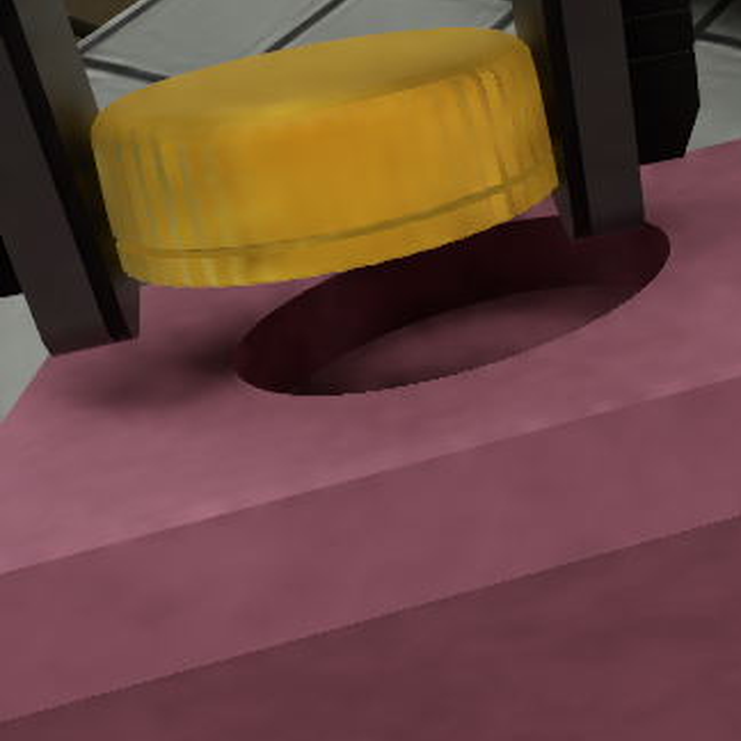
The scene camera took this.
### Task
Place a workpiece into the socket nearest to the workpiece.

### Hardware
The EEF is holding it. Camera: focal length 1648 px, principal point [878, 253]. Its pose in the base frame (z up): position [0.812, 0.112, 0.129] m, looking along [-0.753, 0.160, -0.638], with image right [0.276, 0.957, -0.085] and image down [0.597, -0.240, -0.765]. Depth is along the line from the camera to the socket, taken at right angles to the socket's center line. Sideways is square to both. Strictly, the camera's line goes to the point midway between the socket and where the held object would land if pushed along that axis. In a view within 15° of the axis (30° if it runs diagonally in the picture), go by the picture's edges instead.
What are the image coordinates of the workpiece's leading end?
[348, 215]
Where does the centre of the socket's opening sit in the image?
[456, 294]
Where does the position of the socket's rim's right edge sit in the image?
[665, 232]
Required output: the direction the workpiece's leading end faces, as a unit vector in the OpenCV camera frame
[0.13, 0.94, 0.30]
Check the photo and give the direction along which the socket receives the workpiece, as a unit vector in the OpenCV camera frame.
[0.19, 0.92, 0.34]
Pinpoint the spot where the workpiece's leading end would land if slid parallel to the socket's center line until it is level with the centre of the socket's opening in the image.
[382, 320]
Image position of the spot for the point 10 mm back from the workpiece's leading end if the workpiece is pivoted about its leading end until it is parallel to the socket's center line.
[315, 112]
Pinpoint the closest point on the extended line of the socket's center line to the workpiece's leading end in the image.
[424, 190]
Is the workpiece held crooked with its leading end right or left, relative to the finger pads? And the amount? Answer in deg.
0 degrees
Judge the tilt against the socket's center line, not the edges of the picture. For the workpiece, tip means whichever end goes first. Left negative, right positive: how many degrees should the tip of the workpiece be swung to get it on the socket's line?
4°
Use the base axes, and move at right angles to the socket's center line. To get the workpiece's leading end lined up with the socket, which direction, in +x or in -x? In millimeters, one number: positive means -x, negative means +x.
2.0
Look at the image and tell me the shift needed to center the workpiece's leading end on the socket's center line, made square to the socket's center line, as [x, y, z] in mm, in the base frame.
[-2.0, 7.0, -0.6]
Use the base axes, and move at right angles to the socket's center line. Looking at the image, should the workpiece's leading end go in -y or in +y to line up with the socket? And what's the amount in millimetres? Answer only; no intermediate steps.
+y, 7.0 mm
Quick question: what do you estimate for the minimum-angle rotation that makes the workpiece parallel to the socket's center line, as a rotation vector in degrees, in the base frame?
[3, 2, 1]
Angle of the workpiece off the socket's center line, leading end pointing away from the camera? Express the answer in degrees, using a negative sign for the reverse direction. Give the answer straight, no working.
-1
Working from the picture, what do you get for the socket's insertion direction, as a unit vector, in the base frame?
[0.34, 0.01, -0.94]
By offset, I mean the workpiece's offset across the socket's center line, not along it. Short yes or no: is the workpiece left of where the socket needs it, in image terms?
Yes
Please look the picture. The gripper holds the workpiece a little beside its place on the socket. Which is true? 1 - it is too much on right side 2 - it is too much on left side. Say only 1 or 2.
2
